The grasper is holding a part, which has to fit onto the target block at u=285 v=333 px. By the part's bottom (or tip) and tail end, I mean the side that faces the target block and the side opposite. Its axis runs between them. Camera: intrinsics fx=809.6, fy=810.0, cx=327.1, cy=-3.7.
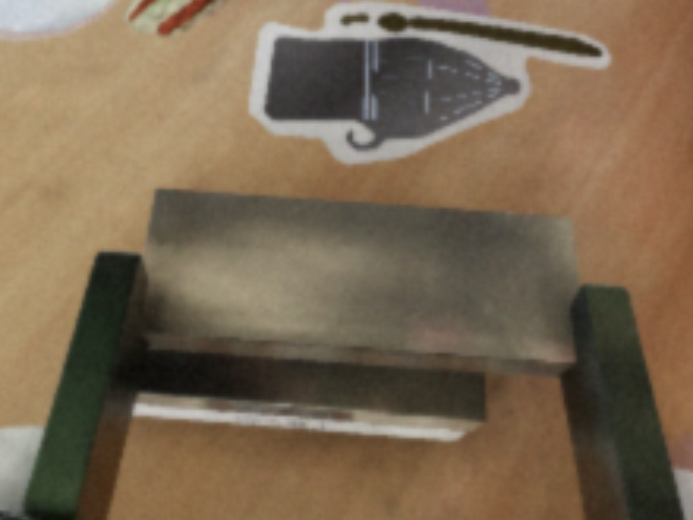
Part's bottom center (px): (356,292)
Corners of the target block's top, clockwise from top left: (102,251), (483,280), (488,424), (71,389)
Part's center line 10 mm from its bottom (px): (359,278)
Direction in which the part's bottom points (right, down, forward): [-0.02, 0.55, 0.83]
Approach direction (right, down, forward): [-0.02, 0.57, 0.82]
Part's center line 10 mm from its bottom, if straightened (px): (358,277)
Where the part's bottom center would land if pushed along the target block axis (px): (354,302)

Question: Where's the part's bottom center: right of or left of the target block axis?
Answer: Right

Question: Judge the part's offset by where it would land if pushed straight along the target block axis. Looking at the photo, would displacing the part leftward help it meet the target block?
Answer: Yes

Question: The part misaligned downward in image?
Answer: No

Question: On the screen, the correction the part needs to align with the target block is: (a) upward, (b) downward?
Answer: (b) downward
